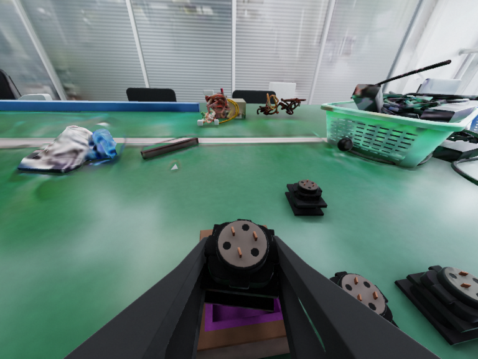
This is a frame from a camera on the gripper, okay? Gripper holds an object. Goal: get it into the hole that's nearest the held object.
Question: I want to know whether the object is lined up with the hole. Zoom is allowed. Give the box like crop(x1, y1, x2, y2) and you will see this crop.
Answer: crop(140, 159, 340, 359)
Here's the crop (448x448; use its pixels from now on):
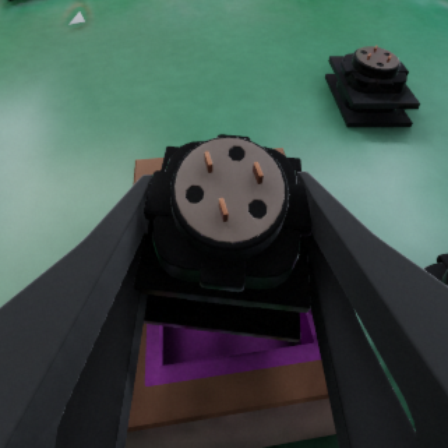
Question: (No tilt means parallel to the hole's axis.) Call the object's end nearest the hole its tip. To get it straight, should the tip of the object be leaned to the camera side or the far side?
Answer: Lean it 10.4° to the camera side.
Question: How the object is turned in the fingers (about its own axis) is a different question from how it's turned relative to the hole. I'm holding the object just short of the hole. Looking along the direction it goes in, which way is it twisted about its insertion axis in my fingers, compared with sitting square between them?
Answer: Clockwise
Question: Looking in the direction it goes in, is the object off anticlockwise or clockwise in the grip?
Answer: clockwise
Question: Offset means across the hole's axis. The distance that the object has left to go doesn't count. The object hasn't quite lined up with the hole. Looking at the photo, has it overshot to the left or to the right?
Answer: It has overshot to the left.
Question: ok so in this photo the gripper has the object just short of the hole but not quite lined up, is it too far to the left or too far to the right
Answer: too far to the left
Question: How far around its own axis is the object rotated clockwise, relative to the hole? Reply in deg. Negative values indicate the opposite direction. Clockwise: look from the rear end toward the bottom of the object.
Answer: 12.6
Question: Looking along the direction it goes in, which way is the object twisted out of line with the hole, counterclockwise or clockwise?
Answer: It's twisted 12.6° clockwise out of line.
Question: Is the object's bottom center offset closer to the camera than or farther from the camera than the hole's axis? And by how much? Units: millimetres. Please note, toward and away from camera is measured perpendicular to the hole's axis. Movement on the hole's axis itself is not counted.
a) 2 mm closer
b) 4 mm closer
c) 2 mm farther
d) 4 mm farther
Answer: a
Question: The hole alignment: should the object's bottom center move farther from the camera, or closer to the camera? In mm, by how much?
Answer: 2 mm farther
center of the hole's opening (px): (227, 267)
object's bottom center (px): (226, 242)
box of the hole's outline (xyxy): [159, 199, 314, 366]
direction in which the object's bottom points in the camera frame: [-0.02, 0.74, 0.67]
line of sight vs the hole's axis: 27.4°
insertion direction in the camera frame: [-0.03, 0.85, 0.53]
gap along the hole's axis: 17 mm
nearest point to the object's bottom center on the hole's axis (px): (228, 237)
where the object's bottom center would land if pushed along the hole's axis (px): (224, 273)
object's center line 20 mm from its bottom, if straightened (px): (228, 200)
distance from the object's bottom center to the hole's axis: 2 mm
